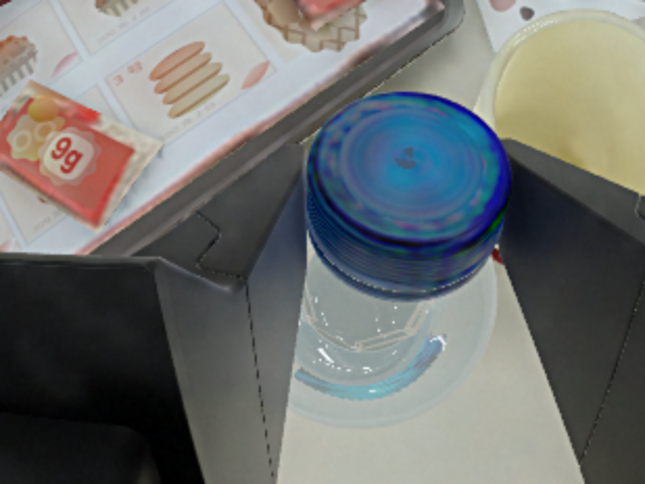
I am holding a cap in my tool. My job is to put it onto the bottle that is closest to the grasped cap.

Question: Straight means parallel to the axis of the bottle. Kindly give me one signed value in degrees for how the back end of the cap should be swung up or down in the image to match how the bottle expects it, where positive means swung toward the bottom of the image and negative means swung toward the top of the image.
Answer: +23°

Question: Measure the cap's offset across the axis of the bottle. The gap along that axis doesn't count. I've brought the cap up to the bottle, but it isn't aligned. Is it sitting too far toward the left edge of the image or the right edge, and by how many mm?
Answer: The right edge, 6 mm

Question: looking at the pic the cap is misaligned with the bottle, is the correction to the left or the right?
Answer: to the left

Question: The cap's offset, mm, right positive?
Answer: 6 mm

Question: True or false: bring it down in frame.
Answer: True
